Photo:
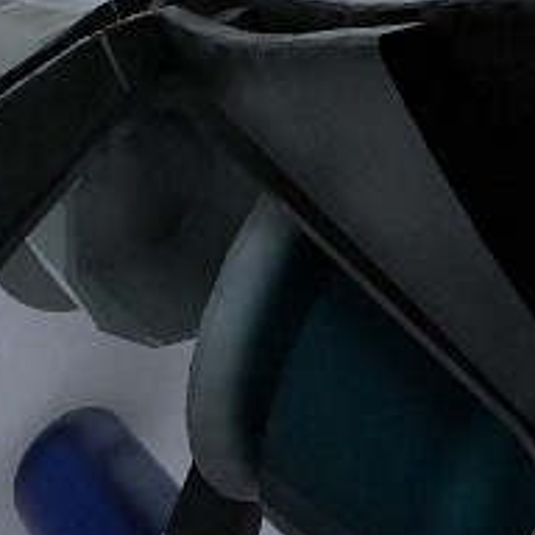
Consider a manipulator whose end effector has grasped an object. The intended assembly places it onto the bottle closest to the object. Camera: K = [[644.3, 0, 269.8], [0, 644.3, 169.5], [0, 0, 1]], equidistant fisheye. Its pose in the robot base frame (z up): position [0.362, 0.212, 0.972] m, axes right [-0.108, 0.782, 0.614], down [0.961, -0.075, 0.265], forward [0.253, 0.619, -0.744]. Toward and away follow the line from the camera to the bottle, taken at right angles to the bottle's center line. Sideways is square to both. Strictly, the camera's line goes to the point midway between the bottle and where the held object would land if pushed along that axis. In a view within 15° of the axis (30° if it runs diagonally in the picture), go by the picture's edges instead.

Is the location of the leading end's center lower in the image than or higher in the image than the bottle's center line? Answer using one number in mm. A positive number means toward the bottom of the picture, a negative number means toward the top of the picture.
-2.9
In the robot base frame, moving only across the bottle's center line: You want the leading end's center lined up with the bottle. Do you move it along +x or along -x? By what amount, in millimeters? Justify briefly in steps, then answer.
Move toward the bottom of the picture ≈ 2.9 mm, along [0.84, -0.54, 0.00]
Move to the far side ≈ -1.5 mm, along [0.54, 0.84, 0.00]
x: 2.9 × 0.84 + -1.5 × 0.54 = 1.6 mm
=> 1.6 mm +x
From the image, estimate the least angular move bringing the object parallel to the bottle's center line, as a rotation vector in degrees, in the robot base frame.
[1, 0, 0]
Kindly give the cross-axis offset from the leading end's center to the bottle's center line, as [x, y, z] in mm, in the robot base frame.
[1.6, -2.8, 0.0]
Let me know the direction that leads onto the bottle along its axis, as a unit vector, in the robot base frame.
[0.00, 0.00, -1.00]
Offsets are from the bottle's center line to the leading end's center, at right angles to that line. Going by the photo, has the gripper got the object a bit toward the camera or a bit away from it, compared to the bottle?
A bit away from the camera, 1.5 mm.
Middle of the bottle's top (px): (190, 226)
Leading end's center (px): (367, 297)
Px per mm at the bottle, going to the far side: 7.0
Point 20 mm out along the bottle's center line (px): (306, 299)
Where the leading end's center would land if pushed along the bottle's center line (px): (212, 210)
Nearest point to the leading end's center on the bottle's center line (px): (341, 320)
